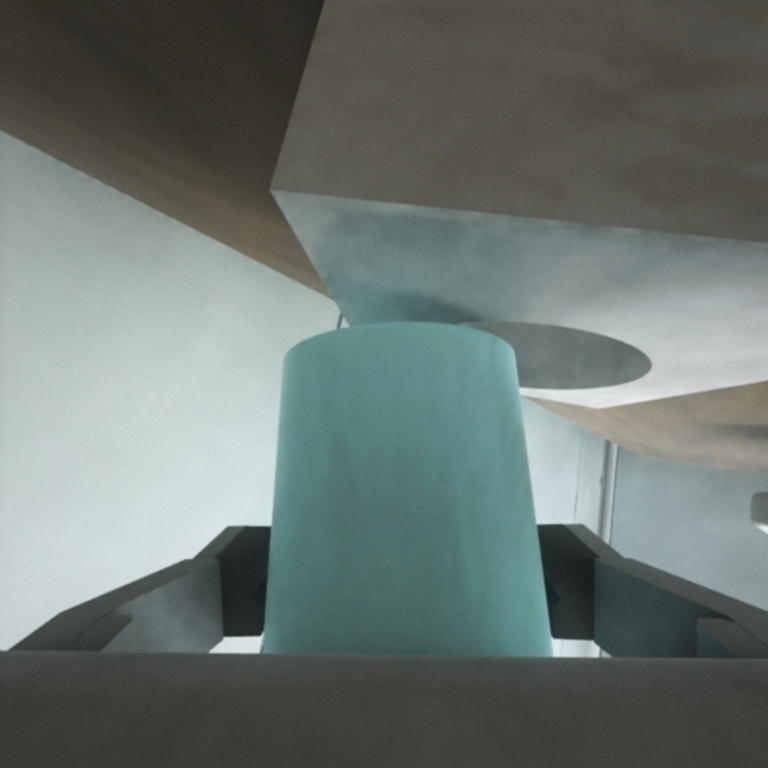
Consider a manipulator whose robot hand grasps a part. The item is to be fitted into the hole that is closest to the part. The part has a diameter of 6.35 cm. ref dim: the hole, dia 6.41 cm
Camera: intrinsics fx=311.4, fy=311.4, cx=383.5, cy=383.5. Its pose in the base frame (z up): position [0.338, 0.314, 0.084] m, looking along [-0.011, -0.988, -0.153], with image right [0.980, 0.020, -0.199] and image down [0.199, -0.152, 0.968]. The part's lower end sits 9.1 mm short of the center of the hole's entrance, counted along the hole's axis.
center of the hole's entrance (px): (511, 364)
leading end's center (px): (397, 369)
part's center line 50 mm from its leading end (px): (402, 560)
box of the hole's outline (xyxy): [407, 321, 651, 389]
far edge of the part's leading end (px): (408, 393)
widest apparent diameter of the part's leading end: 231 px
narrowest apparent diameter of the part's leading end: 72 px
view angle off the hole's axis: 74°
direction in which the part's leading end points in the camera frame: [-0.02, -0.97, 0.25]
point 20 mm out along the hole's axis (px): (502, 429)
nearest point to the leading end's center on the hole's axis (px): (507, 393)
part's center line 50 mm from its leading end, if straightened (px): (361, 549)
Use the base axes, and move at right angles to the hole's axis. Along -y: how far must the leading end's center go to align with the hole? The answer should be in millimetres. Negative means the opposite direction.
2.1
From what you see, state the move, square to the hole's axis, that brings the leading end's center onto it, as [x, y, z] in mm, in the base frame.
[33.6, -2.1, 0.0]
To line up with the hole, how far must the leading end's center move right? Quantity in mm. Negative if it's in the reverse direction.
32.4
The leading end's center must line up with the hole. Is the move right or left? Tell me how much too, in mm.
right, 32.4 mm
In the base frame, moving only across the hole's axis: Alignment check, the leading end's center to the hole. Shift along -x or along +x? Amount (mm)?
+x, 33.6 mm
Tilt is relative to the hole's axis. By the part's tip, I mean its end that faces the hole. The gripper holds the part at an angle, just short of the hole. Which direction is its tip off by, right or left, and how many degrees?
Left, 13 degrees
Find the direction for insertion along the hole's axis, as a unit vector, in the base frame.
[0.00, 0.00, -1.00]
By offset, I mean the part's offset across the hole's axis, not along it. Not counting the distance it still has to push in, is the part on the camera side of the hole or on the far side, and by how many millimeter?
On the camera side, 8.9 mm.
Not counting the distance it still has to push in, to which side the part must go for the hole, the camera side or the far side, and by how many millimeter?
To the far side, 8.9 mm.
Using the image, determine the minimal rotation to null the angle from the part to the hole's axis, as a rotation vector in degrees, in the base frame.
[6, -12, 0]
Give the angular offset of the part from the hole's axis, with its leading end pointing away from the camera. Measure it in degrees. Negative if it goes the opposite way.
3
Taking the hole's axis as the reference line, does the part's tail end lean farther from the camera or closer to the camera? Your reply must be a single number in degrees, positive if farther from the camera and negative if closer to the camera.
-3
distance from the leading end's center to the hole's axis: 33.6 mm
